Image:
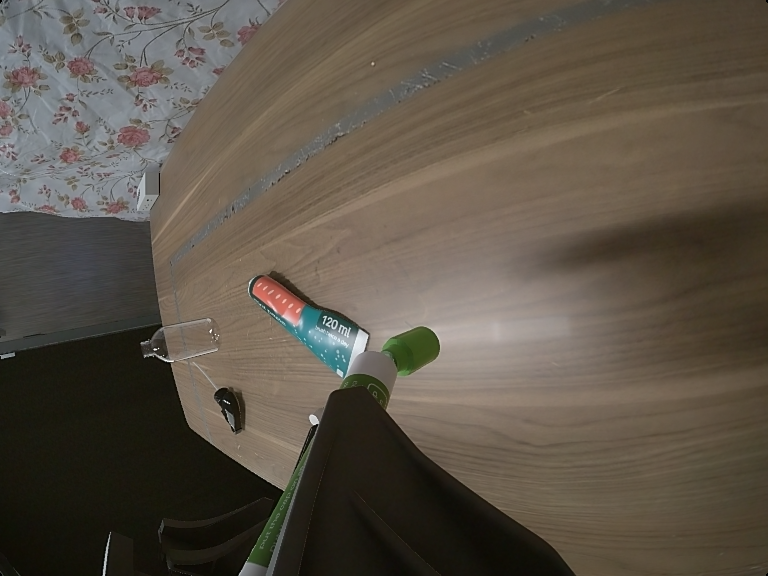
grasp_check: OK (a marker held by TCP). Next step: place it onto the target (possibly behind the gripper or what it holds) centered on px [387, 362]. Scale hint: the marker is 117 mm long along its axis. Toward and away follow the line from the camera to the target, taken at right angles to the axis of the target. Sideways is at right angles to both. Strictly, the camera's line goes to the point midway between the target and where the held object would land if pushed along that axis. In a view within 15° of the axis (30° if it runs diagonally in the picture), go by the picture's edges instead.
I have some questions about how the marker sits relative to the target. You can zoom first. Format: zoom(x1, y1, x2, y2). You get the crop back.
zoom(330, 320, 430, 420)
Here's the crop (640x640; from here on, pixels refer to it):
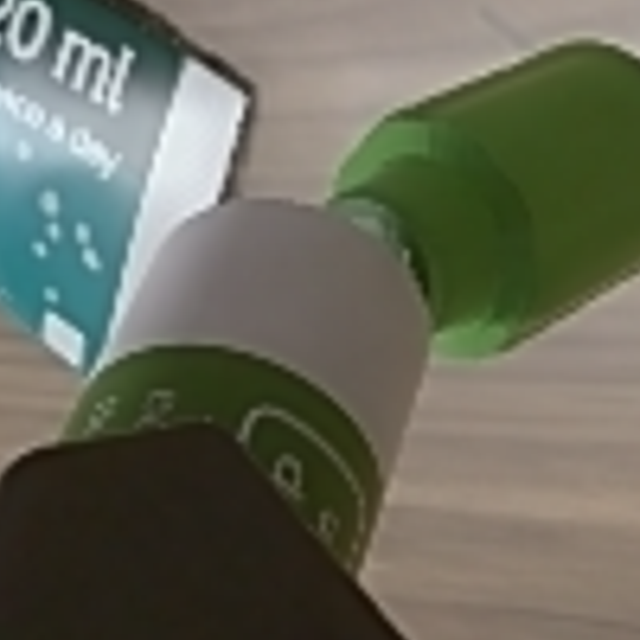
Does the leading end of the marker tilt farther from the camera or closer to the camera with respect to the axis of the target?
farther
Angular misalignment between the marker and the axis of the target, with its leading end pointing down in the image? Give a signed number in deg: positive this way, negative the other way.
-26
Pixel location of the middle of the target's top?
[368, 271]
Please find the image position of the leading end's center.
[290, 311]
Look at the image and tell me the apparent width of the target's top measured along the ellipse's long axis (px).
172 px
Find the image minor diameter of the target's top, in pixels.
127 px
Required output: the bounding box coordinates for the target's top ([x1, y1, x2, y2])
[301, 188, 438, 353]
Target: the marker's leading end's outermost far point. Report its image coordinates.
[192, 371]
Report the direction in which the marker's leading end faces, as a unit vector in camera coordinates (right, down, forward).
[0.23, -0.41, 0.88]
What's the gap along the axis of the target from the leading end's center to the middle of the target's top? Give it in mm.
7.7 mm
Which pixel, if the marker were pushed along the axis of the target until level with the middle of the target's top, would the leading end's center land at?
[370, 273]
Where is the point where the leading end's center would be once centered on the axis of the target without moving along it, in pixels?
[288, 310]
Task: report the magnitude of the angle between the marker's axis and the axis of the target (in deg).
28°
